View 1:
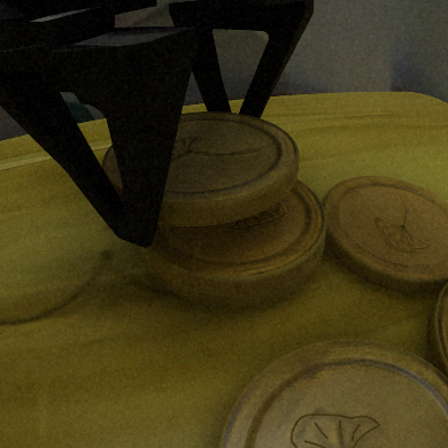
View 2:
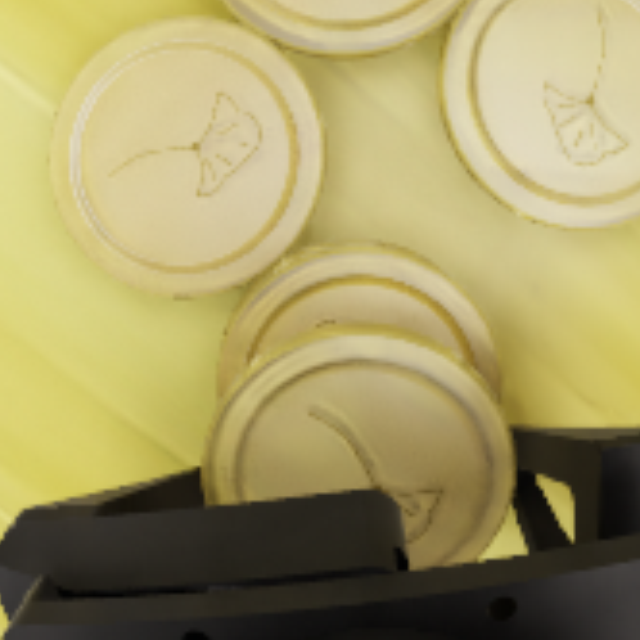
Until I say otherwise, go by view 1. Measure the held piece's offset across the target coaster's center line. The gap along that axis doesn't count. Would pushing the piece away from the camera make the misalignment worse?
Yes
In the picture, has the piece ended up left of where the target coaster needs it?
Yes
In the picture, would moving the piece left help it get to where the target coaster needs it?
No
